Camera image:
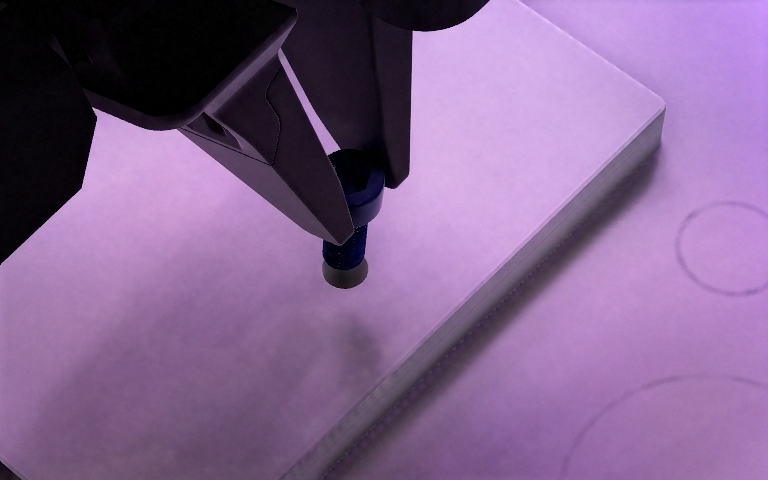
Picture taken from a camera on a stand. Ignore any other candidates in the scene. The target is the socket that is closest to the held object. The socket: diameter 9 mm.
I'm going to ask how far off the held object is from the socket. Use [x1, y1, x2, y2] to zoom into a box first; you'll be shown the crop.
[170, 120, 430, 380]
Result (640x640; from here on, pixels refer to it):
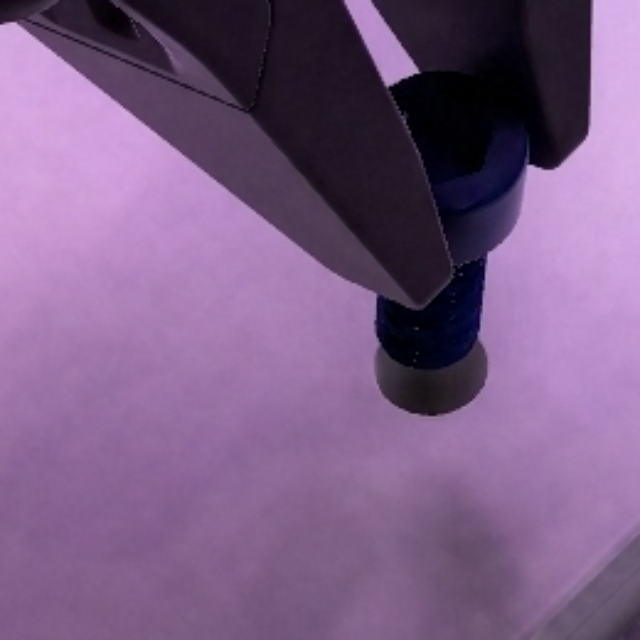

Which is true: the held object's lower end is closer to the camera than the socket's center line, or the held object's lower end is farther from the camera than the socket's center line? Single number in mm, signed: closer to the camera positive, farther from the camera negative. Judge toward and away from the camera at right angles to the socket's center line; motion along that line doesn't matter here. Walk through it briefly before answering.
Leading end at [427, 327], socket at [430, 366]
Gap along the axis ≈ 10.4 mm
Pushed straight in, it lands at [429, 398]
Its miss has a component of 32.6 px closer to the camera
Scale that way ≈ 10.55 px/mm
Offset = 32.6 / 10.55 = 3.1 mm
So: +3.1

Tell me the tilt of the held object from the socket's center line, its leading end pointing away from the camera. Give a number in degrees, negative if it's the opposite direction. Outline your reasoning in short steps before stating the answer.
If it were straight, the held object would be seen about 33° from end-on
It's seen about 30° from end-on
Its top leans 33 - 30 = 3° closer to the camera, so its leading end points farther from the camera
So: +3

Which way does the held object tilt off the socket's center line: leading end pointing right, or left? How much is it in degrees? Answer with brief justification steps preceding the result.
Leading end at [427, 327]
20 mm back along its center line: [443, 197]
If it were straight, that would be at [423, 183]
The difference has a component of 19.7 px right
At about 13.23 px/mm, that's 19.7 / 13.23 = 1.5 mm
Its top leans asin(1.5 / 20) = 4° that way, so its leading end points left
So: 4° left

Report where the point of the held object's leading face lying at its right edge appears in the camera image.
[479, 328]

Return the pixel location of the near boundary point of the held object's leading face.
[428, 373]

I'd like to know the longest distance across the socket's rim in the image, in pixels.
113

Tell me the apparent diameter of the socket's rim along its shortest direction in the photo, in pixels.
94

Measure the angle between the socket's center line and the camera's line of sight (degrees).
33

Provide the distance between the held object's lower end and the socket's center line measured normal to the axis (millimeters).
3.1
